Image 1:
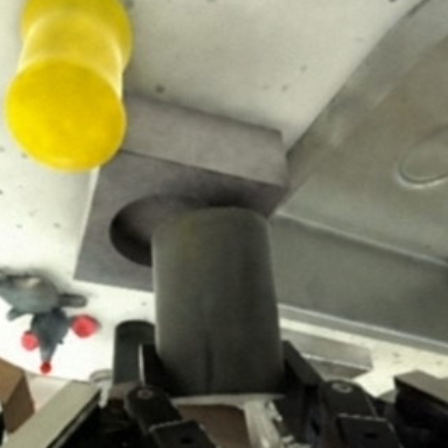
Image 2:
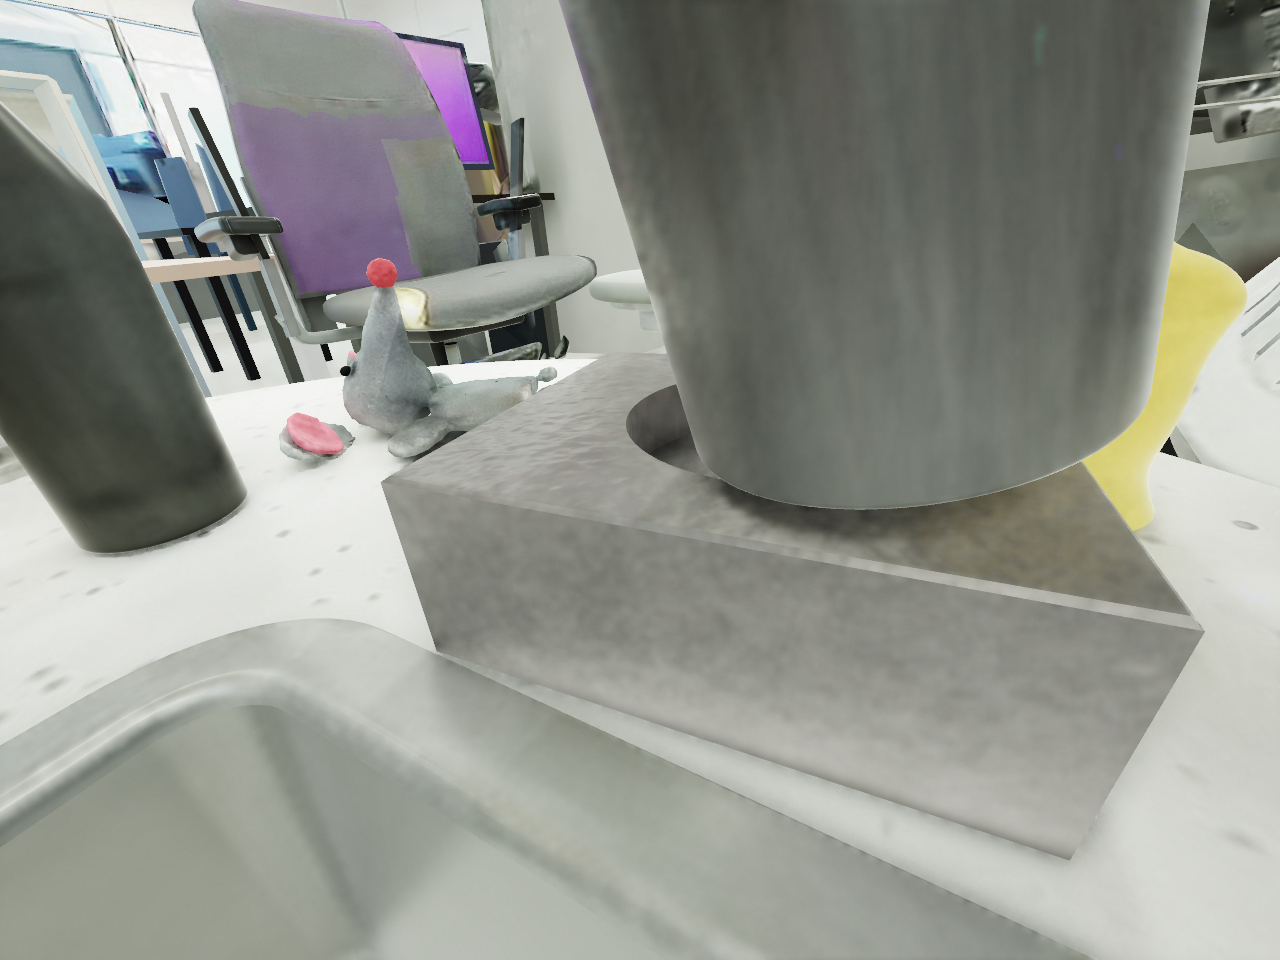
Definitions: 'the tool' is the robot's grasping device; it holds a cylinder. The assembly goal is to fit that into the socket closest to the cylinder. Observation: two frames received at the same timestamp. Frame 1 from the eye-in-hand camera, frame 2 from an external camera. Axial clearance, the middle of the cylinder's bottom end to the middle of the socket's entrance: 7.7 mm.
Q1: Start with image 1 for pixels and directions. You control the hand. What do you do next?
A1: Swing the cylinder's back end 14.7° toward the camera, pivoting on its leading end. Shift the cylinder 17 mm left and 8 mm away from the camera. Then slide it straight in.
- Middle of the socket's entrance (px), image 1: [165, 235]
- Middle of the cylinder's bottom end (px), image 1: [209, 235]
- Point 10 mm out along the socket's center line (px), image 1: [165, 255]
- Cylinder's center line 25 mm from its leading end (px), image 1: [214, 298]
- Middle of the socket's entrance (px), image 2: [777, 413]
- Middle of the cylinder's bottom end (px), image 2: [882, 397]
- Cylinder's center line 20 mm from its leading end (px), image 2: [862, 207]
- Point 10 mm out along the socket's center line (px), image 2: [782, 346]
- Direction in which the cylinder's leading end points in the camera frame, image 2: [0.31, 0.83, 0.46]
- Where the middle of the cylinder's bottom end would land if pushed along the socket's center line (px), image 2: [872, 459]
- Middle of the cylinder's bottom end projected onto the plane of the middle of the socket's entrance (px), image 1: [208, 219]
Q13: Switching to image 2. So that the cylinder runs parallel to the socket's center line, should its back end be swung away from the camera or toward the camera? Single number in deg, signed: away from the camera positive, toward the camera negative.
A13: 6.5
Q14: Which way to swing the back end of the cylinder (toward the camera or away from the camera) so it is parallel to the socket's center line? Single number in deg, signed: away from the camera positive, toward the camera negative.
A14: 6.5
